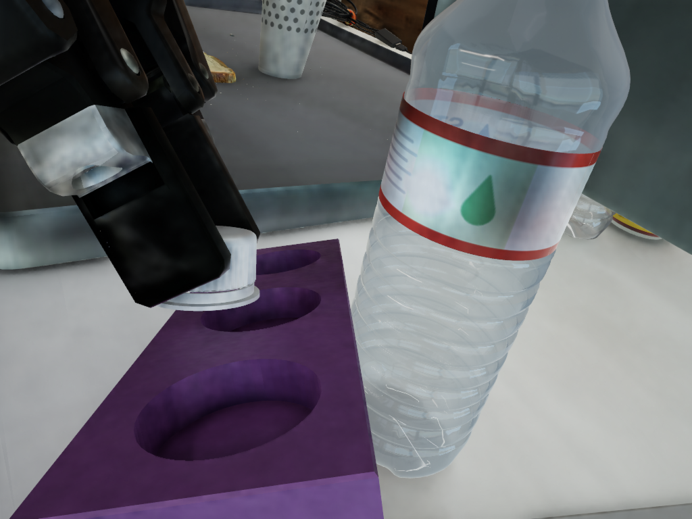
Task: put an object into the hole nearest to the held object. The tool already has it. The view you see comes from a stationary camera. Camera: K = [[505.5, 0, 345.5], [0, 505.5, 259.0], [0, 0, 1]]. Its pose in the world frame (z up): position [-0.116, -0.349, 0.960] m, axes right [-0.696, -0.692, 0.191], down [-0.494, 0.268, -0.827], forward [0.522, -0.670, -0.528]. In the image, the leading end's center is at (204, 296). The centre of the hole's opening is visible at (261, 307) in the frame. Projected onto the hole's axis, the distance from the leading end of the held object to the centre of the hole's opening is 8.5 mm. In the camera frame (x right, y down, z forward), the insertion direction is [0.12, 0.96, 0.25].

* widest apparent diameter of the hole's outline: 122 px
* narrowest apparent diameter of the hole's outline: 39 px
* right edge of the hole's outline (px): (319, 295)
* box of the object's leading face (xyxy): [145, 283, 259, 313]
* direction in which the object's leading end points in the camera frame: [-0.05, 0.98, 0.19]
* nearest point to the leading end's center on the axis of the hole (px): (256, 277)
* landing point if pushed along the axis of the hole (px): (210, 328)
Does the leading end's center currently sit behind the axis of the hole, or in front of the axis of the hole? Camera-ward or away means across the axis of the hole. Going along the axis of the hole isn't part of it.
in front
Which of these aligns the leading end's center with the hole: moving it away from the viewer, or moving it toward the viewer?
away
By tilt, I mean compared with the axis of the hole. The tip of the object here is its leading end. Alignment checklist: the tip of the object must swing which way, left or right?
right
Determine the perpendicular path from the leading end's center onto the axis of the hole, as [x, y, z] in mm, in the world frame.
[0.2, -16.2, -0.1]
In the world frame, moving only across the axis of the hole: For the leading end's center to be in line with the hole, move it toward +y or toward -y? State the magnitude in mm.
-y, 16 mm
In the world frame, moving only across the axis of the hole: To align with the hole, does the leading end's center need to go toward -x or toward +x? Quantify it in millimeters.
0 mm
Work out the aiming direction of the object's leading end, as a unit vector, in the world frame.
[-0.35, 0.17, -0.92]
